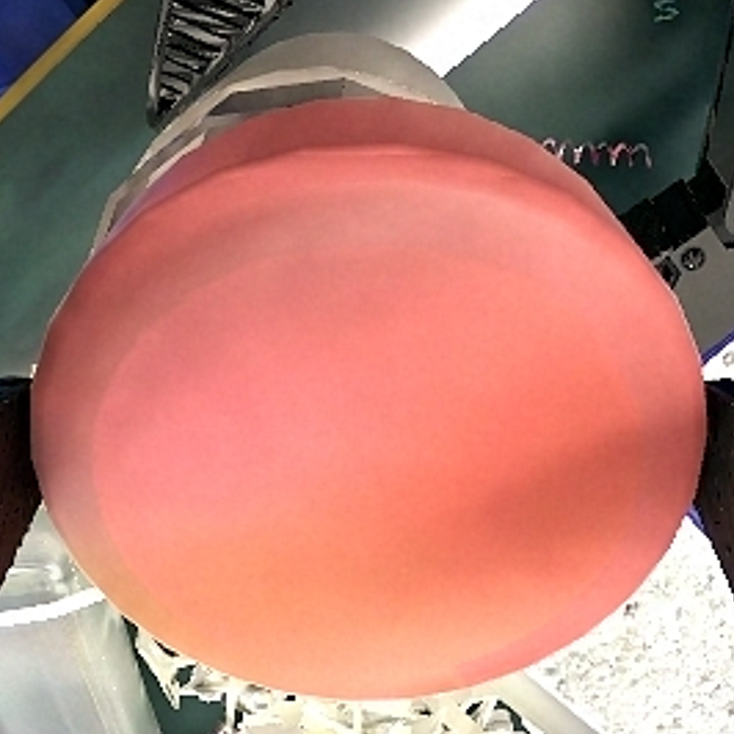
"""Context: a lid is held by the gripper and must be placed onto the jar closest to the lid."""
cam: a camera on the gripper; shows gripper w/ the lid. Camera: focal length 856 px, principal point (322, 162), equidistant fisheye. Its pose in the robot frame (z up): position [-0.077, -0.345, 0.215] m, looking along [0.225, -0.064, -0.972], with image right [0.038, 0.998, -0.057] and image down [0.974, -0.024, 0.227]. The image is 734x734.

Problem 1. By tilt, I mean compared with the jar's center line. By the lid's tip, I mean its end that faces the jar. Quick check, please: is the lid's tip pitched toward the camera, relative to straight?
Yes
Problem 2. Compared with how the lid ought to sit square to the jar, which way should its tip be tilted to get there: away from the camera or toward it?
Away from the camera
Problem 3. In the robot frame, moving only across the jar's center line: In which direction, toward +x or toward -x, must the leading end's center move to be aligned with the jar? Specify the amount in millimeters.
-x, 0.8 mm
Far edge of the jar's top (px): (294, 531)
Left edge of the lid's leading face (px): (86, 349)
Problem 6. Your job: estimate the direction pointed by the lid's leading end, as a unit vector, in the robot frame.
[-0.06, -0.01, -1.00]
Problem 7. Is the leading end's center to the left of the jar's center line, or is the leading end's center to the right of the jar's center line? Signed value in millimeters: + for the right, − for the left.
8.9
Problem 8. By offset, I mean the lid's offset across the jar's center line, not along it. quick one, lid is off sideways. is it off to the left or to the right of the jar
to the right
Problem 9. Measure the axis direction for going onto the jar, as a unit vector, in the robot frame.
[0.00, 0.00, -1.00]
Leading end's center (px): (368, 378)
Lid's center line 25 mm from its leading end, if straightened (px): (366, 480)
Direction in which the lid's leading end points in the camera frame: [0.05, -0.28, 0.96]
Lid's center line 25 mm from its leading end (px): (368, 491)
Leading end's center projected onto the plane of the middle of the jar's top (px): (369, 345)
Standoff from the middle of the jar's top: 10.8 mm
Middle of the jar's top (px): (309, 341)
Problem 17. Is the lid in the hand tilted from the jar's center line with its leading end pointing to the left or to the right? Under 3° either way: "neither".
neither
